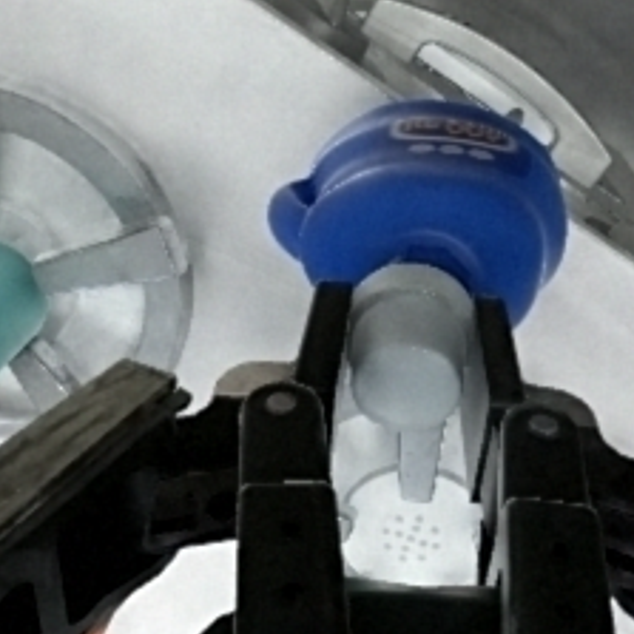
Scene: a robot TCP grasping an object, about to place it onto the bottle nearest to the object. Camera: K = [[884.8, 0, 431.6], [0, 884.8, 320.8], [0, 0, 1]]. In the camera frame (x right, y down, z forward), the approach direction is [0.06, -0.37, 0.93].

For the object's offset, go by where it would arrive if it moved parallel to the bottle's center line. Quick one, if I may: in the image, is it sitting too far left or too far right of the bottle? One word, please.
left
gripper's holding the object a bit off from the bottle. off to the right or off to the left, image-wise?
to the left
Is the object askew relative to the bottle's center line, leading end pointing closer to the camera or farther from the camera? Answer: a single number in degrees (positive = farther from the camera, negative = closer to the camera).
-9
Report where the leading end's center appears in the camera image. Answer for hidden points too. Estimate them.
x=410, y=319
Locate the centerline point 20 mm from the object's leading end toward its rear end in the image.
x=406, y=379
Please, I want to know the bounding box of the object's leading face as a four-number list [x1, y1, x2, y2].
[346, 262, 475, 371]
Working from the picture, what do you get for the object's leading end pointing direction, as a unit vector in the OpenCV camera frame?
[0.02, -0.53, 0.85]
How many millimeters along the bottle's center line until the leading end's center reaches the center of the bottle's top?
9 mm
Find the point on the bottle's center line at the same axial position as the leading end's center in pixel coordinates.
x=420, y=317
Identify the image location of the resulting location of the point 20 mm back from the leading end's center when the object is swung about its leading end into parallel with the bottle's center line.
x=401, y=361
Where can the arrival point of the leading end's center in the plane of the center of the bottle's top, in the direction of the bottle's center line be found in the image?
x=414, y=302
